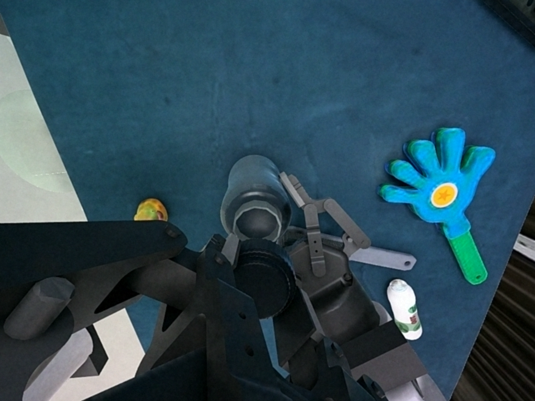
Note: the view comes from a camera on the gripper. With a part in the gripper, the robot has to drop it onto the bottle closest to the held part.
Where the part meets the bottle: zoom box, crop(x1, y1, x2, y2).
crop(150, 160, 310, 320)
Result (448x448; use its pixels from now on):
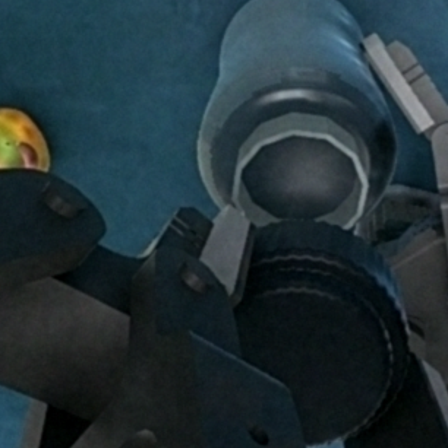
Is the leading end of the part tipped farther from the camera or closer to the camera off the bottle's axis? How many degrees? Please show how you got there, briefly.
If it were straight, the part would be seen about 39° from end-on
It's seen about 30° from end-on
Its back end leans 39 - 30 = 9° closer to the camera, so its leading end points farther from the camera
Answer: farther, 9°
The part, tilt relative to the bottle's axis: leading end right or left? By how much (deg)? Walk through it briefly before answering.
Leading end at (302,311)
20 mm back along its center line: (294,369)
If it were straight, that would be at (304,385)
The difference has a component of 9.1 px left
At about 5.65 px/mm, that's 9.1 / 5.65 = 1.6 mm
Its back end leans asin(1.6 / 20) = 5° that way, so its leading end points right
Answer: right, 5°
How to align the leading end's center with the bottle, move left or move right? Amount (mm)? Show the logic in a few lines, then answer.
Leading end at (302,311), bottle at (299,191)
Gap along the axis ≈ 40.9 mm
Pushed straight on, it lands at (299,209)
Its miss has a component of 0.6 px left
Scale that way ≈ 3.79 px/mm
Offset = 0.6 / 3.79 = 0.2 mm
Answer: right, 0.2 mm
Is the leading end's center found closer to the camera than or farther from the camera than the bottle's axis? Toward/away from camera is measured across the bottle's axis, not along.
farther
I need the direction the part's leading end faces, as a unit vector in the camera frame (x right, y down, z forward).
[0.03, -0.22, 0.98]
